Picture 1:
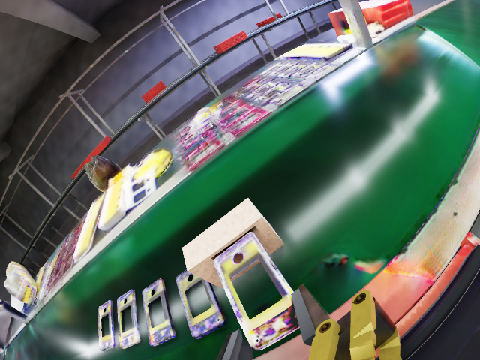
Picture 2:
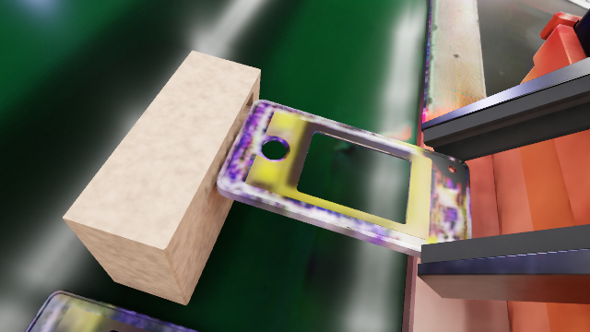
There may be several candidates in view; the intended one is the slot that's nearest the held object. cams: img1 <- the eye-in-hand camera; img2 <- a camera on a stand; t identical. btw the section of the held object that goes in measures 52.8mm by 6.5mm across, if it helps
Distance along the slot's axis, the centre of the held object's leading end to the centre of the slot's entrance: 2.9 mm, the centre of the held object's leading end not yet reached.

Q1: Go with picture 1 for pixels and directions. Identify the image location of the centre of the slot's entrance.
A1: (235,245)
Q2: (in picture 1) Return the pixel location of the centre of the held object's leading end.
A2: (233,246)
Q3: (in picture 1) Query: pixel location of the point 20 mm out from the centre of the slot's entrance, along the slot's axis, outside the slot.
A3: (242,258)
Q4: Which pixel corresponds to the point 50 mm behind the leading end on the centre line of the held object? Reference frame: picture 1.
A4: (253,285)
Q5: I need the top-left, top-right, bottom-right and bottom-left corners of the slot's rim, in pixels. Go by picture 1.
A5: (210,258), (254,225), (260,231), (217,262)
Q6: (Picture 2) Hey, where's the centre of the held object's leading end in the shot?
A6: (236,141)
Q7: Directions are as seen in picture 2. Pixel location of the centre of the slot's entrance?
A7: (231,141)
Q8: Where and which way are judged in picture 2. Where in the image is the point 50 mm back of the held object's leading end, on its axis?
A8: (346,174)
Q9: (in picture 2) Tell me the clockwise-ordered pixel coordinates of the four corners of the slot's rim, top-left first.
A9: (253,90), (252,108), (206,200), (203,185)
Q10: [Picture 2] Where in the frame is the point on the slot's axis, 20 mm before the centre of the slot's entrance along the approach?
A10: (274,153)
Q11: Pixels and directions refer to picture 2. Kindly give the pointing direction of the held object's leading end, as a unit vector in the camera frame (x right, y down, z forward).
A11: [-0.96, -0.29, 0.03]
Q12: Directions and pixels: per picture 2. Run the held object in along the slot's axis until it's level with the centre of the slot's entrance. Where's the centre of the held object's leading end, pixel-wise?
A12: (230,139)
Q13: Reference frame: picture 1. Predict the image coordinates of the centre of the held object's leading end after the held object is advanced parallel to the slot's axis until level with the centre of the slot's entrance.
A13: (232,244)
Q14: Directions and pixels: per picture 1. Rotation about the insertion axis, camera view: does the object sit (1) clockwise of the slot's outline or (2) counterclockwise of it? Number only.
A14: 2
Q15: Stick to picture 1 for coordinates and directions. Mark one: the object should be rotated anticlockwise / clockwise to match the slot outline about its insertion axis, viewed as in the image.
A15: clockwise
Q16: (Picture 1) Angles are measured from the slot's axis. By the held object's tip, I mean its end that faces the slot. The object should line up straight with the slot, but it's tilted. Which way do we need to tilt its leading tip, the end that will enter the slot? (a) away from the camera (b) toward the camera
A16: a
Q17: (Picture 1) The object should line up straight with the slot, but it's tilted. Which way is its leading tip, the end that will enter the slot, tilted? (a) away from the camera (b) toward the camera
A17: b
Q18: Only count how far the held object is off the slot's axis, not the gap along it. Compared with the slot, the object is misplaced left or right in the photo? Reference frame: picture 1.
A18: Left
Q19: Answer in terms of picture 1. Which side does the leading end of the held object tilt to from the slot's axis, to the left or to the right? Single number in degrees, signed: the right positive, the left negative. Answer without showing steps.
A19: -1
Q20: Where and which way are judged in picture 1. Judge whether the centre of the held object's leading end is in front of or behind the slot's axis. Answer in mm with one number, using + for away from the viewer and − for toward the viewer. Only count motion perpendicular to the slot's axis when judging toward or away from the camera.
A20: -3
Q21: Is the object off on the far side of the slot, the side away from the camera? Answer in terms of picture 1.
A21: No
